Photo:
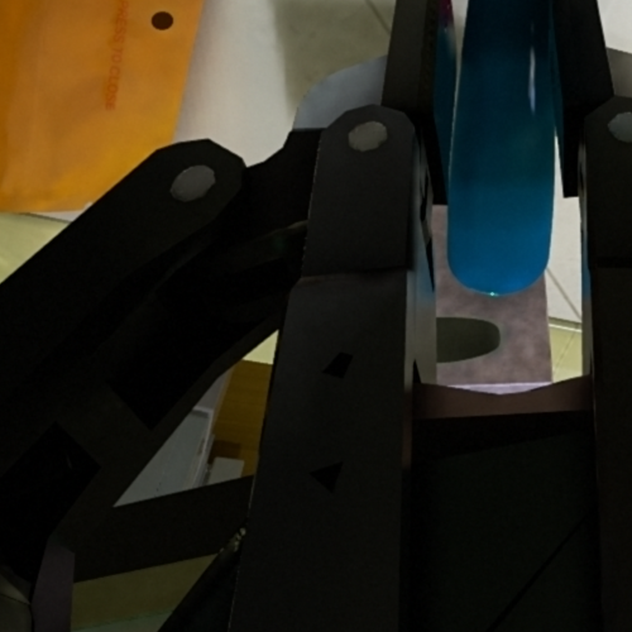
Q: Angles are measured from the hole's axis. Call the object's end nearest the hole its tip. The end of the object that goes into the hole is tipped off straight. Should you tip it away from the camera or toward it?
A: away
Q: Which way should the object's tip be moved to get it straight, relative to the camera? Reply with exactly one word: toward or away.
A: away
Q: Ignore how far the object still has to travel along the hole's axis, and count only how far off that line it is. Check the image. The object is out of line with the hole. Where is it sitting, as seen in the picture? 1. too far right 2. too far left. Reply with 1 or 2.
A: 1
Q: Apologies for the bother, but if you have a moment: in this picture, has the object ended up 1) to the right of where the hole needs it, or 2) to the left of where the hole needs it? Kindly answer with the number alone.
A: 1
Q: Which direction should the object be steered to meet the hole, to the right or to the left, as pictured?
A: It should be steered to the left.
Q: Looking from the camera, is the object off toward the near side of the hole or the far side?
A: Far side
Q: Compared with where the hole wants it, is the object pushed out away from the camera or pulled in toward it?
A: Pushed out
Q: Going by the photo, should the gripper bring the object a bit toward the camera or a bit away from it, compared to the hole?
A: A bit toward the camera, 4 mm.
